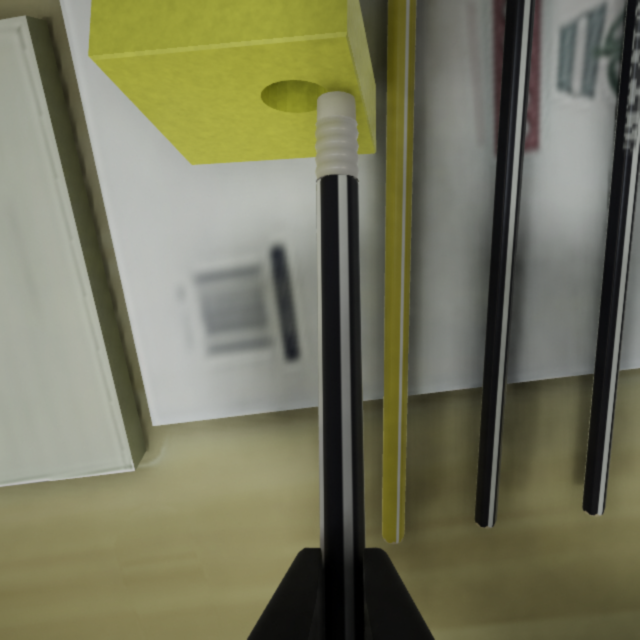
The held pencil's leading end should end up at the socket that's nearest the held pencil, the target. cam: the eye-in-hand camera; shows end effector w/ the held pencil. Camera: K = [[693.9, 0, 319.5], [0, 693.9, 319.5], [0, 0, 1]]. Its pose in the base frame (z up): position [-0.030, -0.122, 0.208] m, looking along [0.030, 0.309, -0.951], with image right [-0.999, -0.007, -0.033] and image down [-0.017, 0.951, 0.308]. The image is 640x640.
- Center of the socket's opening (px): [295, 97]
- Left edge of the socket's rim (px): [260, 96]
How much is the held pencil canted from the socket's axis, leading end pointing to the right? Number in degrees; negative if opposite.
-0.9
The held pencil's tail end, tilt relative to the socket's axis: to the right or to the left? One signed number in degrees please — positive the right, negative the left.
0.9
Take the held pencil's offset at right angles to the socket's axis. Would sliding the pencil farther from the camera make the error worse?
No
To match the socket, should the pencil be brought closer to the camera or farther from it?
Farther
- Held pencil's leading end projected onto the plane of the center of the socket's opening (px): [336, 95]
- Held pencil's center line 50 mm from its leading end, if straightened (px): [335, 387]
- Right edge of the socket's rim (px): [330, 97]
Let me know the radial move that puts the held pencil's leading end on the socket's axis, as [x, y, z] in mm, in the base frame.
[7.1, 0.3, -0.4]
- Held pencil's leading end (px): [336, 97]
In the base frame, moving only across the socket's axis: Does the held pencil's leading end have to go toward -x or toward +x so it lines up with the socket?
+x
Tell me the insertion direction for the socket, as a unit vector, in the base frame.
[0.02, -0.89, -0.45]
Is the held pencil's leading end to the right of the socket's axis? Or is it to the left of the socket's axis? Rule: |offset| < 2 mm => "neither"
Right
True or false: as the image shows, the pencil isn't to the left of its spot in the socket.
True
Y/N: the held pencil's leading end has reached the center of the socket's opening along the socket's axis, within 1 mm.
Yes
